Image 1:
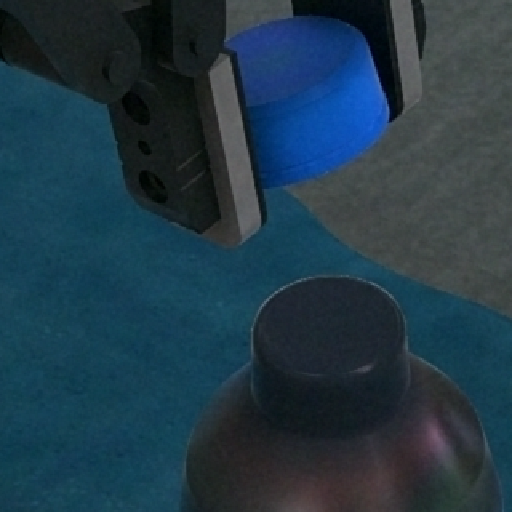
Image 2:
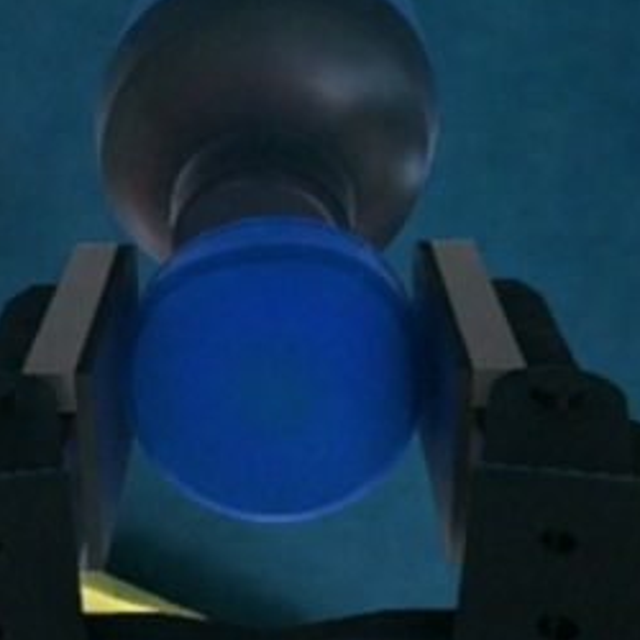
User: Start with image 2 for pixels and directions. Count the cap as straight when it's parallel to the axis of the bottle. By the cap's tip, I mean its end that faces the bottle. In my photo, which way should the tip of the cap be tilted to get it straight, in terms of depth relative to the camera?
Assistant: Toward the camera

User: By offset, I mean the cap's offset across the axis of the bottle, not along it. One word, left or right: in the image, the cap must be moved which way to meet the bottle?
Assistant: left

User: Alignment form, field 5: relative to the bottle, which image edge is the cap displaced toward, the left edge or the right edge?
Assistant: Right edge

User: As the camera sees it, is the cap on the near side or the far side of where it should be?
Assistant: the near side

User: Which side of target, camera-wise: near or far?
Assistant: Near.

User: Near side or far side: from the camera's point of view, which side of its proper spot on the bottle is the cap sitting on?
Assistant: Near side
